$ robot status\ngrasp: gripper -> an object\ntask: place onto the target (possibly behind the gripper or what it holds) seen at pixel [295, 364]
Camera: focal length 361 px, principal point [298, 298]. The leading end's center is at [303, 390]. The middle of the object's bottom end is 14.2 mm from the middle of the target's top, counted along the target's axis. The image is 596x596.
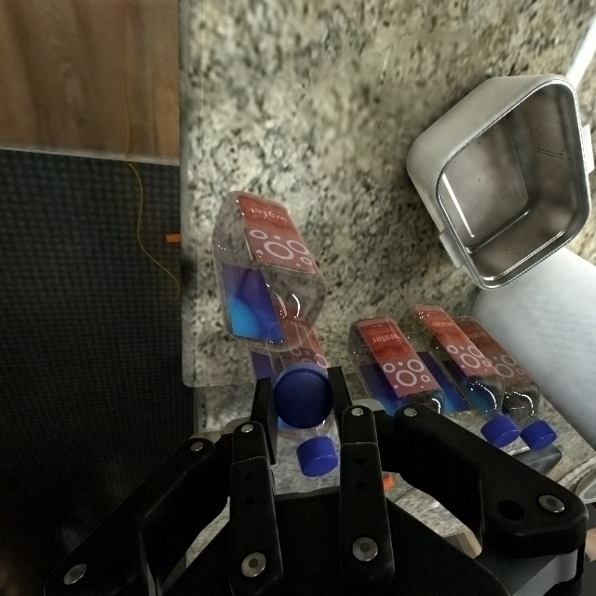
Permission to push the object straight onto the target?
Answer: Not yet. Tilt the object's back end 5 degrees right and 41 degrees to the far side, pivoting on its leading end. Shift the object 0.54 cm to the near side. Then guide it straight on.
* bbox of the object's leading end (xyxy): [275, 361, 332, 419]
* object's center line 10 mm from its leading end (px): [303, 395]
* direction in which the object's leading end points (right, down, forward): [0.03, 0.00, 1.00]
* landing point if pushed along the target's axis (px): [296, 370]
